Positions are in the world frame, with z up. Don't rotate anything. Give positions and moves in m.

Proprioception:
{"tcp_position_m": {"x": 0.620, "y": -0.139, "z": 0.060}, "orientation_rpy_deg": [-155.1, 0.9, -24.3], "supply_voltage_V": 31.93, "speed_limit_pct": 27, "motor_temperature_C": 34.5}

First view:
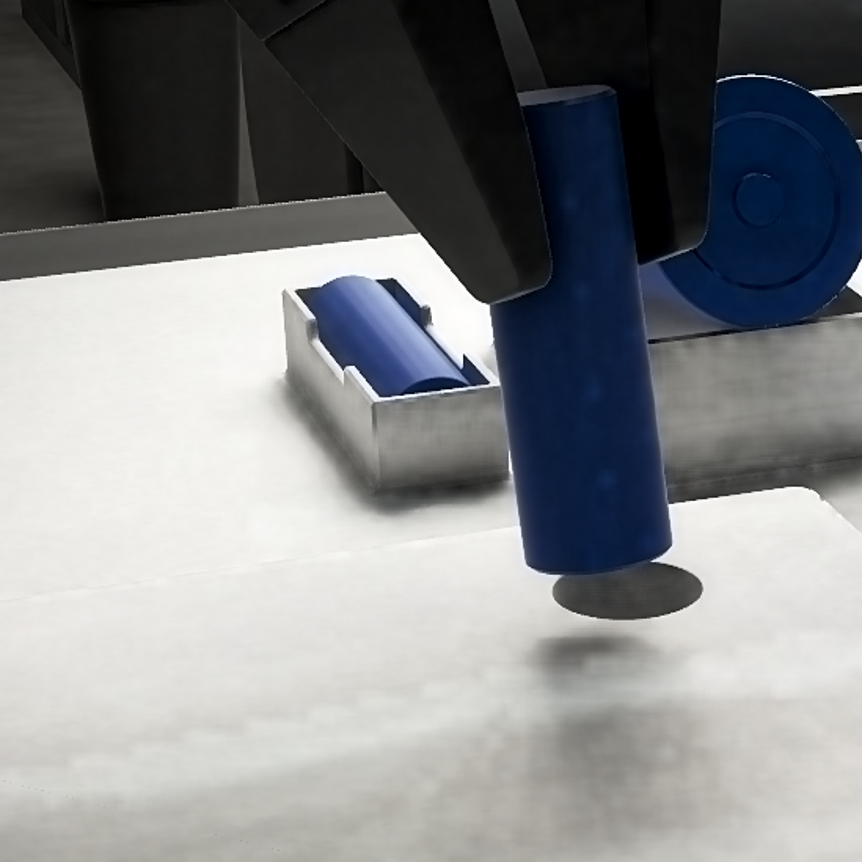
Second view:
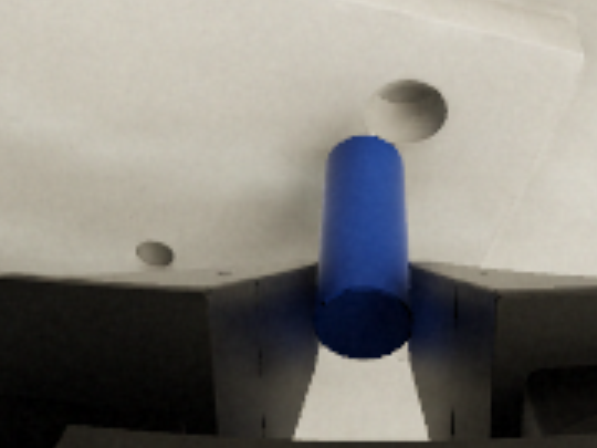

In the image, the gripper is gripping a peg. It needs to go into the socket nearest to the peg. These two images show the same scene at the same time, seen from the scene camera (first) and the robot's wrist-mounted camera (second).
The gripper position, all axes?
{"x": 0.620, "y": -0.139, "z": 0.060}
